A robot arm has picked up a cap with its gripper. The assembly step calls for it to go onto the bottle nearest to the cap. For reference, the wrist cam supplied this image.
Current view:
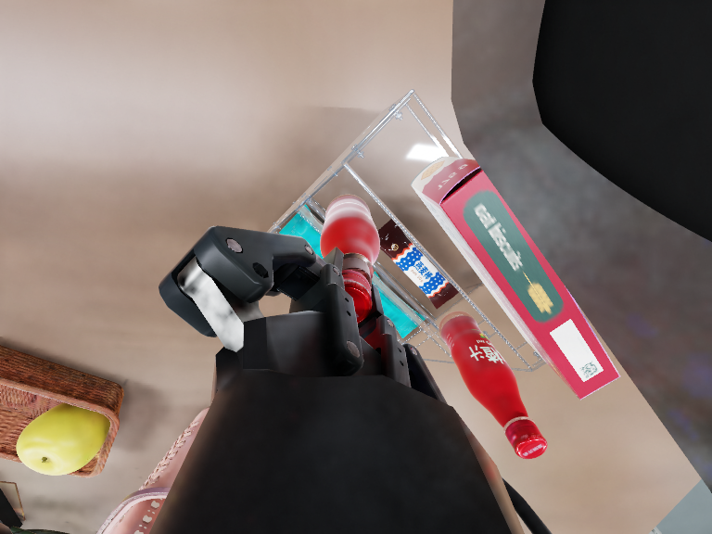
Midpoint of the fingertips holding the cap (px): x=345, y=279
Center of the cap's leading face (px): x=347, y=290
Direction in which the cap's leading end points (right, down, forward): [-0.01, -0.39, 0.92]
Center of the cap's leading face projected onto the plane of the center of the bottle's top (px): x=346, y=284
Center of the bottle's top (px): x=353, y=284
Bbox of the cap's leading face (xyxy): [323, 269, 370, 310]
